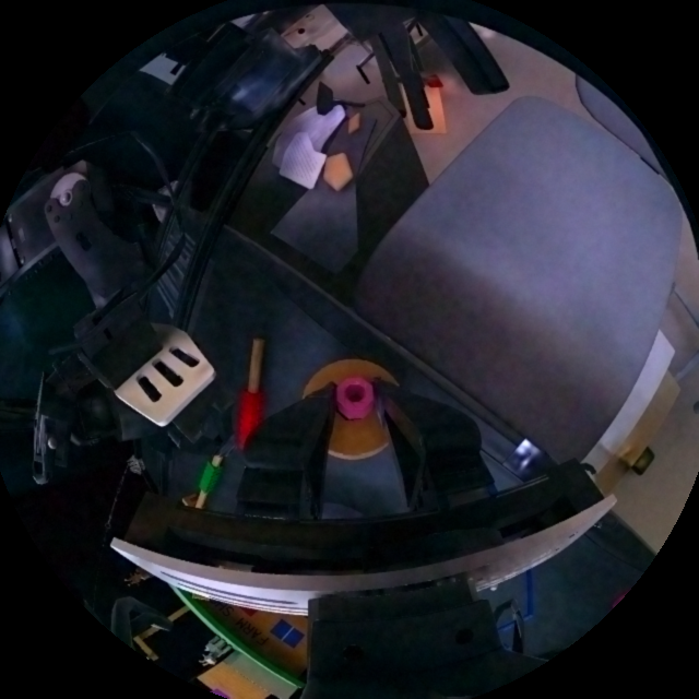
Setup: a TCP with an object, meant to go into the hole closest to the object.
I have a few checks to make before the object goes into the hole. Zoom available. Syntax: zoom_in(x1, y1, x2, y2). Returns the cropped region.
zoom_in(300, 360, 410, 470)
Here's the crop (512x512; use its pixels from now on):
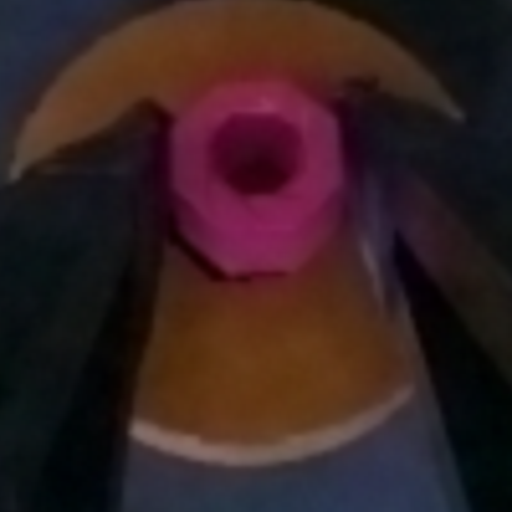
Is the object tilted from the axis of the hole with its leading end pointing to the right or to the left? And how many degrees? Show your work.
Leading end at [257, 201]
10 mm back along its center line: [256, 164]
If it were straight, that would be at [257, 171]
The difference has a component of 0.5 px to the left
At about 8.39 px/mm, that's 0.5 / 8.39 = 0.1 mm
Its tail end leans asin(0.1 / 10) = 1° that way, so its leading end points to the right
=> 1 deg right
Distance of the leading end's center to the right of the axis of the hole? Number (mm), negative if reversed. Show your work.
Leading end at [257, 201], hole at [243, 202]
Gap along the axis ≈ 3.2 mm
Pushed straight in, it lands at [258, 210]
Its miss has a component of 13.9 px to the right
Scale that way ≈ 7.74 px/mm
Offset = 13.9 / 7.74 = 1.8 mm
=> 1.8
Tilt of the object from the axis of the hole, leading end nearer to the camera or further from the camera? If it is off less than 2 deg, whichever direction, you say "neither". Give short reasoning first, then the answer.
Leading end at [257, 201]
10 mm back along its center line: [256, 164]
If it were straight, that would be at [257, 171]
The difference has a component of 6.8 px further from the camera
At about 7.71 px/mm, that's 6.8 / 7.71 = 0.9 mm
Its tail end leans asin(0.9 / 10) = 5° that way, so its leading end points nearer to the camera
=> Nearer
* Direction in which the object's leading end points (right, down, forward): [0.03, 0.62, 0.79]
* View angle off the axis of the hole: 21 deg
